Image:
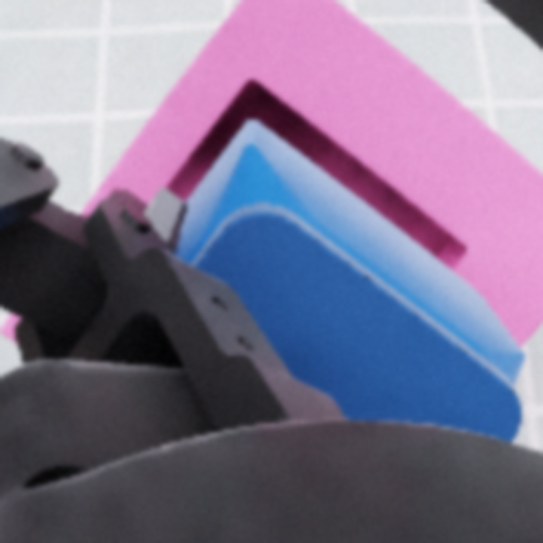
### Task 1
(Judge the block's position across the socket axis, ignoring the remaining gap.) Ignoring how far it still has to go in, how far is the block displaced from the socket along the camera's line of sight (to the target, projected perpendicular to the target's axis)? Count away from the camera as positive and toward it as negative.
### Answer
+3.9 mm
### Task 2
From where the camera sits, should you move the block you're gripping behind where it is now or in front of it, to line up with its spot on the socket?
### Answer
In front
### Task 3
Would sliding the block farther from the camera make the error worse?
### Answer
Yes
